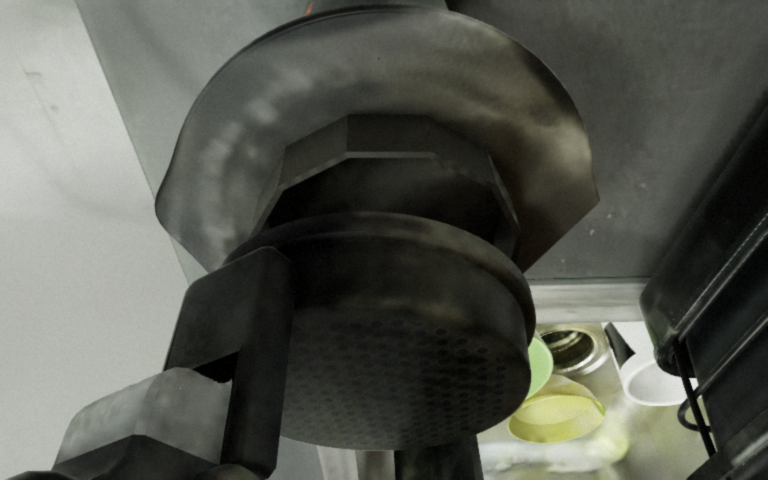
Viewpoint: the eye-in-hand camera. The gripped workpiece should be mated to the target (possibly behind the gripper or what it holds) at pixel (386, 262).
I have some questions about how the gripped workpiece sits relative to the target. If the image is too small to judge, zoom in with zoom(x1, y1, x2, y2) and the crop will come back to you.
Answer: zoom(200, 20, 660, 480)
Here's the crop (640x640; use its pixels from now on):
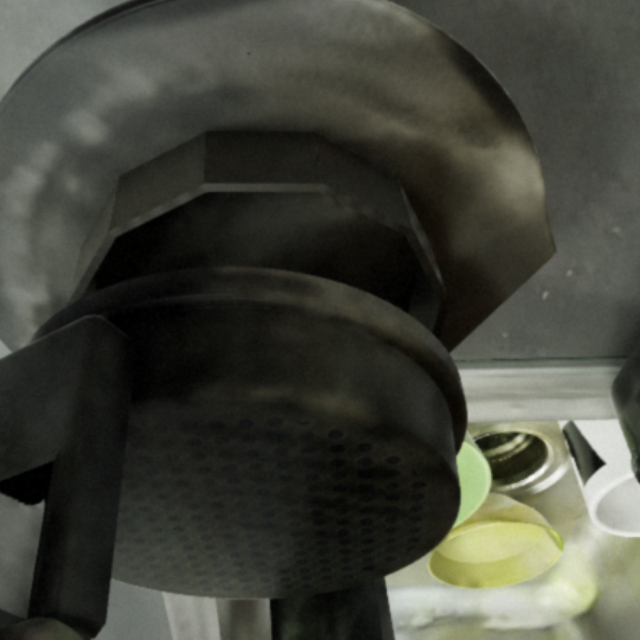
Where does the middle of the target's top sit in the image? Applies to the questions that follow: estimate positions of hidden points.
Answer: [258, 337]
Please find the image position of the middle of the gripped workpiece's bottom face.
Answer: [236, 419]
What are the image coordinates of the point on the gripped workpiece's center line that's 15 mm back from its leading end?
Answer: [234, 501]
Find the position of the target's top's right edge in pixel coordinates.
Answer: [446, 332]
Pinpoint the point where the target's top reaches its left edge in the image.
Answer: [69, 343]
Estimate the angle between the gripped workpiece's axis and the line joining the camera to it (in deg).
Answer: 57 degrees
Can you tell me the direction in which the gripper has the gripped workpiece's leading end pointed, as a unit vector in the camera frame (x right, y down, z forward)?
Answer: [0.01, -0.74, 0.67]
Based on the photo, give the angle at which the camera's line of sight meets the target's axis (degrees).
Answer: 45 degrees
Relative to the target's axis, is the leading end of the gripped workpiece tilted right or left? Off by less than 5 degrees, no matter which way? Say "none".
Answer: none
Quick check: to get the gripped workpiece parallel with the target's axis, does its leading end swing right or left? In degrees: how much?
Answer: Left, 2 degrees
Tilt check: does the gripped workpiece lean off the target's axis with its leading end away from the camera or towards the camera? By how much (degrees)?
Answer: Towards, 5 degrees
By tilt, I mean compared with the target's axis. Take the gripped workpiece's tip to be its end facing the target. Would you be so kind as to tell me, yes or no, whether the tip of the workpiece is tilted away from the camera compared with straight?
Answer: No
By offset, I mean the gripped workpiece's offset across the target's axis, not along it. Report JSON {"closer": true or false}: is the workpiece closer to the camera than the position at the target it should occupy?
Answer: {"closer": false}
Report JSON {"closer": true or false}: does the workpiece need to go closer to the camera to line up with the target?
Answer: {"closer": true}
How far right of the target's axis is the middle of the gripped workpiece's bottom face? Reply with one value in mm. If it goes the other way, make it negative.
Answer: -4.1
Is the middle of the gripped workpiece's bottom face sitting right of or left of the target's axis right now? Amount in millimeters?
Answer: Left, 4.1 mm
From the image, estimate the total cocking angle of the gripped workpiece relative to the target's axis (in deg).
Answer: 6 degrees
